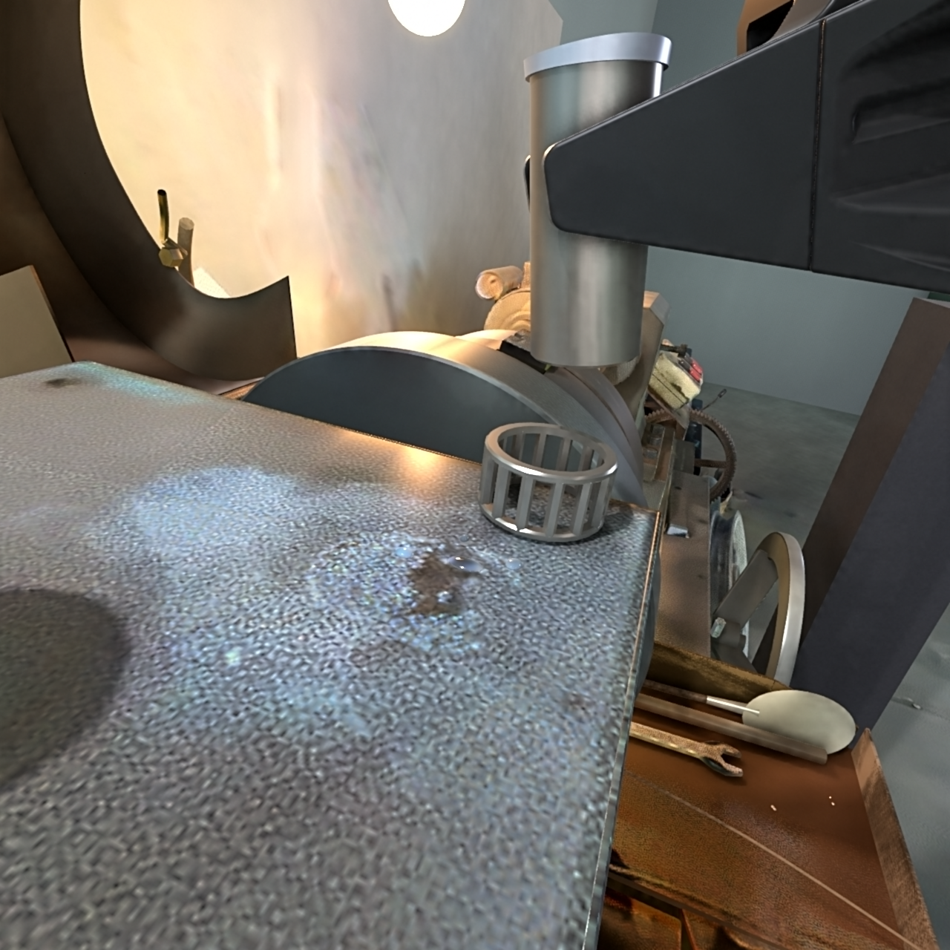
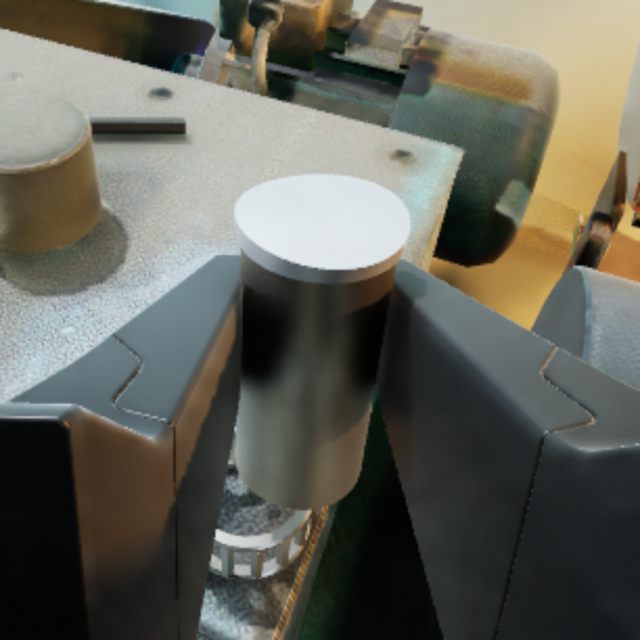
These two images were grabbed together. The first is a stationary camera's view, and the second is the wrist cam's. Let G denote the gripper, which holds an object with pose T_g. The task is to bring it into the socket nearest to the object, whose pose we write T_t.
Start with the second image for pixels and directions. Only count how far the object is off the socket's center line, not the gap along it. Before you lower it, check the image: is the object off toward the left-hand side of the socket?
No
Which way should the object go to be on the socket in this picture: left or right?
left
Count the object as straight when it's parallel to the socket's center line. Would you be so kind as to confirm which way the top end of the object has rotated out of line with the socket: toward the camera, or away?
Away
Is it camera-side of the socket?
Yes.
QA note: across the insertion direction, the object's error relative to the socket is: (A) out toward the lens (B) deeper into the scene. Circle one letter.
A
